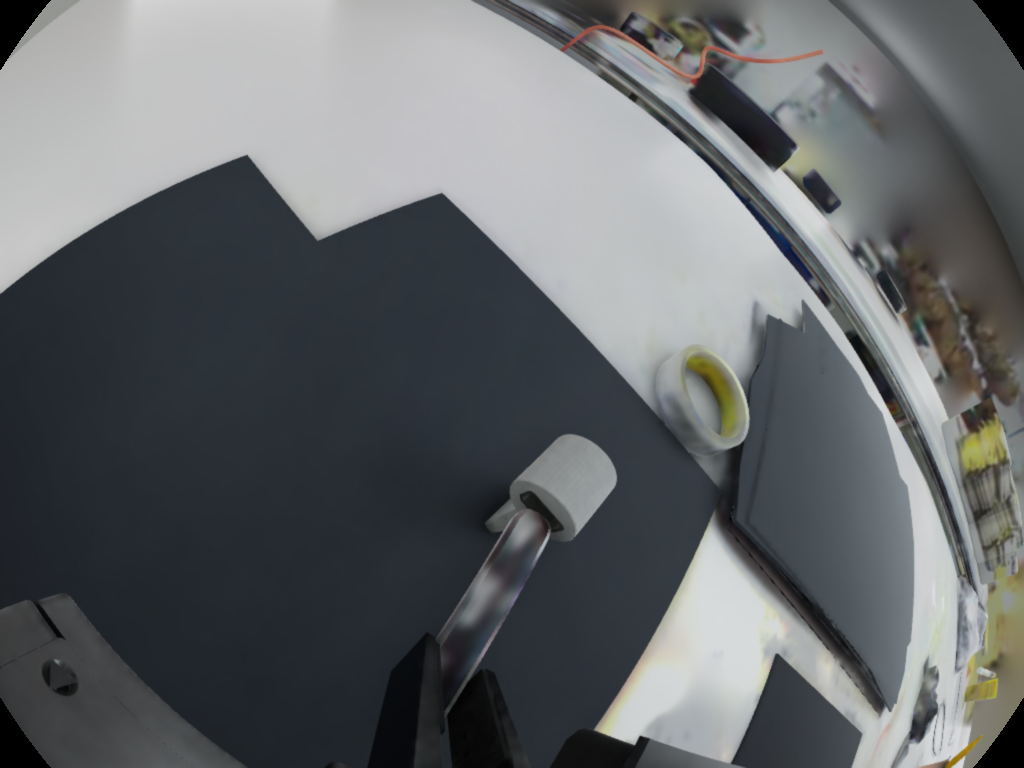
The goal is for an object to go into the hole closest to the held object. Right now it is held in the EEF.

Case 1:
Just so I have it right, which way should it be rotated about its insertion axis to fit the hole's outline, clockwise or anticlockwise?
Clockwise
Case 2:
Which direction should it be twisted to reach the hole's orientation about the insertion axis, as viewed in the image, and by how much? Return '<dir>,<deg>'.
clockwise,8.8
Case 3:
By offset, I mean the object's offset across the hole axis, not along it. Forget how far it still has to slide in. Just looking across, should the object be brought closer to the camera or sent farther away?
closer
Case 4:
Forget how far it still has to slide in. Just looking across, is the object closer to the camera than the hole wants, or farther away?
farther away
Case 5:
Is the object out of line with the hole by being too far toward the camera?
No
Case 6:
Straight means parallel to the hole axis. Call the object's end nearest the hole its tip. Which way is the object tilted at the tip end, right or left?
Left
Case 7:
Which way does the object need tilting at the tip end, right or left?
Right
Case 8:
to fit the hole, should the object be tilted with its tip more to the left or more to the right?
right
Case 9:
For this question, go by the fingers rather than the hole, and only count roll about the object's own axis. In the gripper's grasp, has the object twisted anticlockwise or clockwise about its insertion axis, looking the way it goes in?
Anticlockwise
